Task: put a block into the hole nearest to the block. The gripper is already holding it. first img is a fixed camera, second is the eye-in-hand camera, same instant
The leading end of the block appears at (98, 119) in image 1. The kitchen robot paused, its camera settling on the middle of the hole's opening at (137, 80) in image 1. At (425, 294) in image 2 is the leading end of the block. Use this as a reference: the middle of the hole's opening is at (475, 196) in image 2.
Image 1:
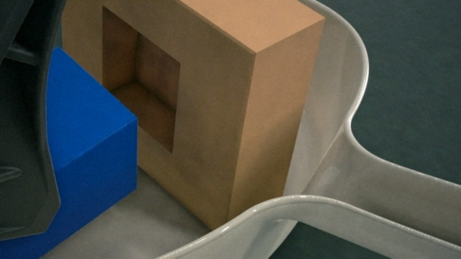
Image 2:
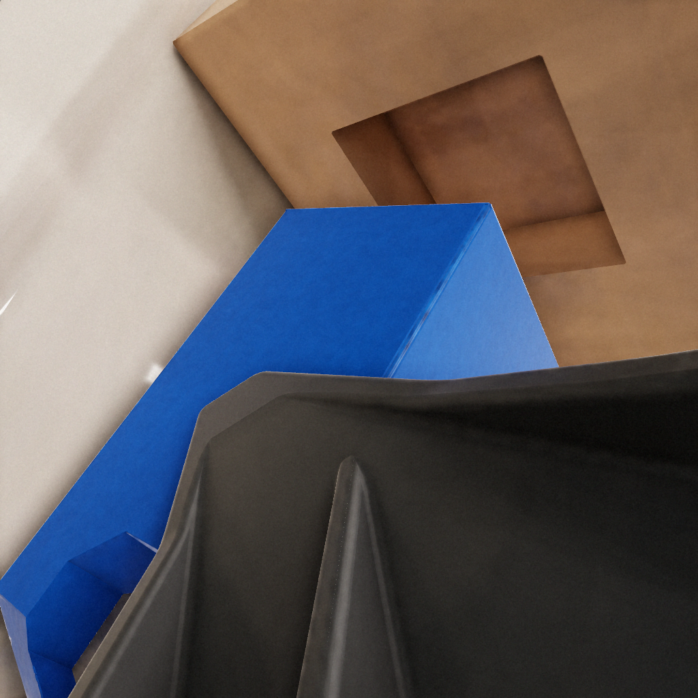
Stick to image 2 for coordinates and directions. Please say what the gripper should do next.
Swing the block's rear end 4.2° right and 6.1° toward the camera, pivoting on its leading end. Roll it 6.4° counterclockwise, as seen from its rear end. Move the block 0.5 mm right and 7.0 mm toward the camera. Then slide it straight in.
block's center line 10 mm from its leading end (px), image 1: (77, 133)
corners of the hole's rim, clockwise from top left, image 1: (102, 4), (180, 63), (172, 154), (102, 95)
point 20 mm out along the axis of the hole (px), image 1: (96, 100)
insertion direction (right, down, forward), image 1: [0.71, -0.41, 0.57]
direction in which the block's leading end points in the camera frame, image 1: [0.70, -0.51, 0.49]
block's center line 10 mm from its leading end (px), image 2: (401, 334)
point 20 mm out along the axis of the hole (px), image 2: (442, 266)
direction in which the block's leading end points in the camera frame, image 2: [0.49, -0.77, 0.42]
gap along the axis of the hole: 22.2 mm
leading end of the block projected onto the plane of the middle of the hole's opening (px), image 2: (461, 218)
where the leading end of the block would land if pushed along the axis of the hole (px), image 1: (144, 96)

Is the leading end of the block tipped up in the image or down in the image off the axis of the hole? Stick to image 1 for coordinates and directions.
up

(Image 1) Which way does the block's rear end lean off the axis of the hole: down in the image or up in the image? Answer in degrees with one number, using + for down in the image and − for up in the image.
5.9
